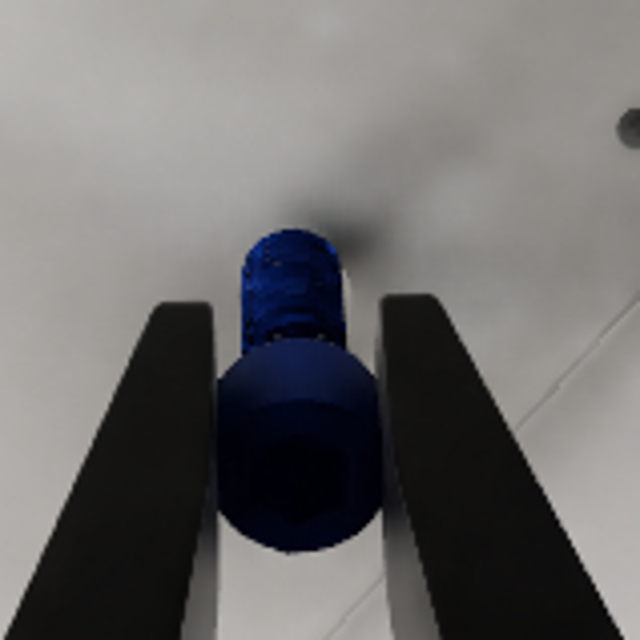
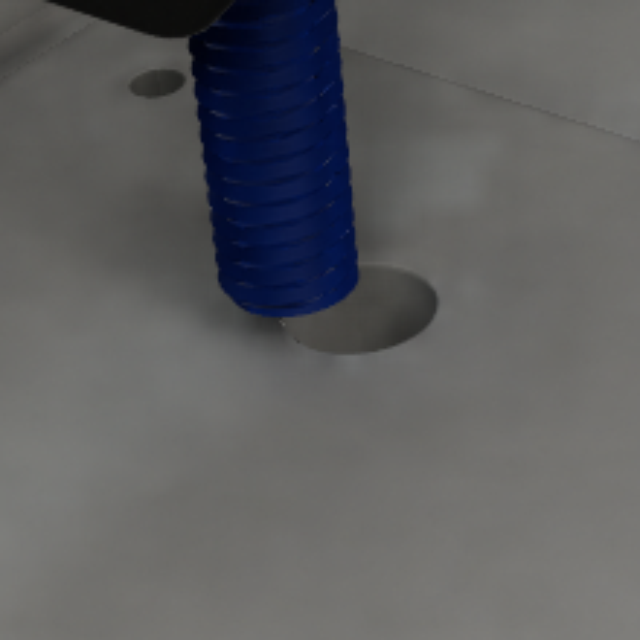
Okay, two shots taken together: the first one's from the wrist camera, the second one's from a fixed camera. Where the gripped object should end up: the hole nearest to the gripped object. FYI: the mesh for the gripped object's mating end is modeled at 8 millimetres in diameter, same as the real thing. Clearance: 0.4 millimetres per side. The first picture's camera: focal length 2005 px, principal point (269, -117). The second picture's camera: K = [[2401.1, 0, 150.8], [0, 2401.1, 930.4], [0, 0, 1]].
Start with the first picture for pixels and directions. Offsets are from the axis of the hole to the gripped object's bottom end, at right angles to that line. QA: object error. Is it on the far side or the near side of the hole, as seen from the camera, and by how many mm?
Near side, 3.9 mm
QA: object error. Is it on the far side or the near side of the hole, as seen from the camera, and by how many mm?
Near side, 3.9 mm
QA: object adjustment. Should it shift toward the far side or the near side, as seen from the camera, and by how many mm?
Far side, 3.9 mm
